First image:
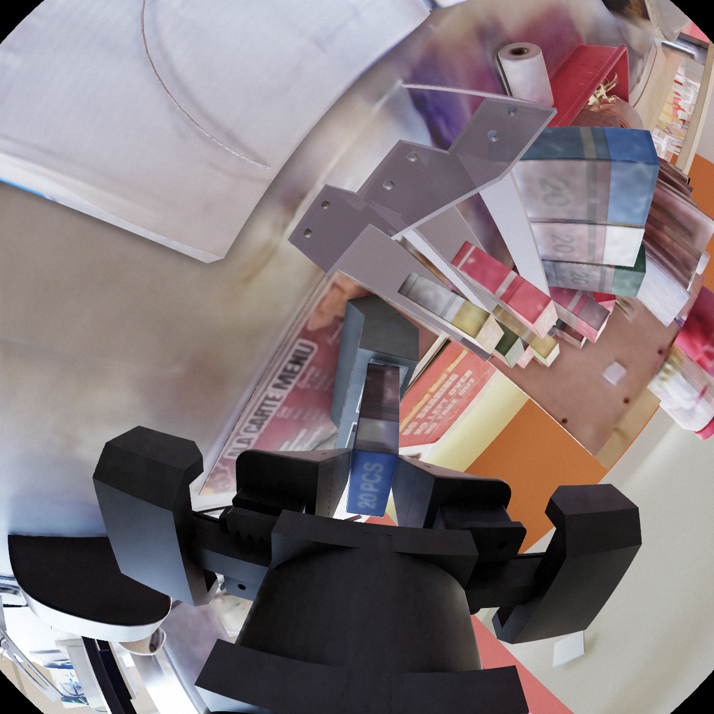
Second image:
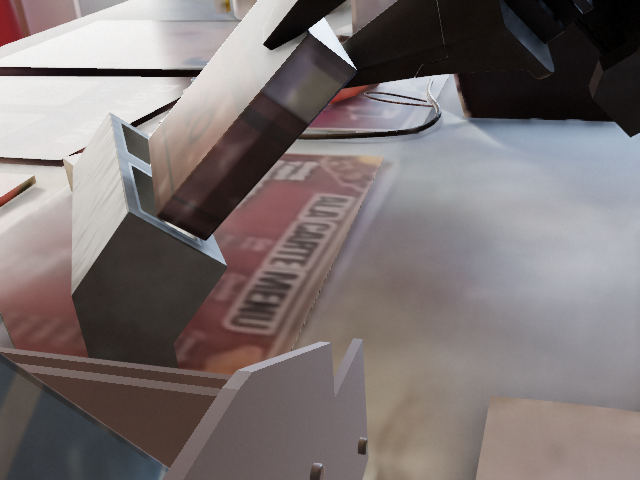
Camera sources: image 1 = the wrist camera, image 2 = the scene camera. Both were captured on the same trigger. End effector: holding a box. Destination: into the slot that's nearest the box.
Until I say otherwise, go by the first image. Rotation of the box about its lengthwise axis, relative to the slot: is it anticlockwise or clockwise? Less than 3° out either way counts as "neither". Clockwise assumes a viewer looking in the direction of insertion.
anticlockwise
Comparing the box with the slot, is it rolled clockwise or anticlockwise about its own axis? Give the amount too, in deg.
anticlockwise, 7.3°
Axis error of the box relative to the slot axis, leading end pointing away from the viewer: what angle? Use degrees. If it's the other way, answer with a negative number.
14.3
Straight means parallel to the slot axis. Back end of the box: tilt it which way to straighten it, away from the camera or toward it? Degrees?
Away from the camera, 14.3°
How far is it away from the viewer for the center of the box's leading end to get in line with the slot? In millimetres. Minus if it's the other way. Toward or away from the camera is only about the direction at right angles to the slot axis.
3.3
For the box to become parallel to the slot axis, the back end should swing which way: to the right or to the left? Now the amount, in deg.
left, 1.0°
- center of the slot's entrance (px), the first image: x=380, y=391
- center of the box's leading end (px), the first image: x=379, y=396
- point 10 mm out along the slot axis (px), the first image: x=378, y=401
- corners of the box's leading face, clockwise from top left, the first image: x=367, y=362, x=399, y=366, x=389, y=427, x=360, y=423
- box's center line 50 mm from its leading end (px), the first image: x=374, y=443
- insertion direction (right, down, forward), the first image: [0.14, -0.66, 0.73]
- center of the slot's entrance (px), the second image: x=162, y=200
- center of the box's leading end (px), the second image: x=175, y=187
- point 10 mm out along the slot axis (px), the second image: x=176, y=180
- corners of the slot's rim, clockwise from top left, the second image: x=130, y=164, x=179, y=193, x=198, y=241, x=141, y=210
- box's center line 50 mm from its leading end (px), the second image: x=254, y=94
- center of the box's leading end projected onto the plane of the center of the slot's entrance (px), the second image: x=164, y=204
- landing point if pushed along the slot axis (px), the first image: x=380, y=388
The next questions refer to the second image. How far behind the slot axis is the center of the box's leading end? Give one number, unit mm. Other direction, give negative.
-3.0
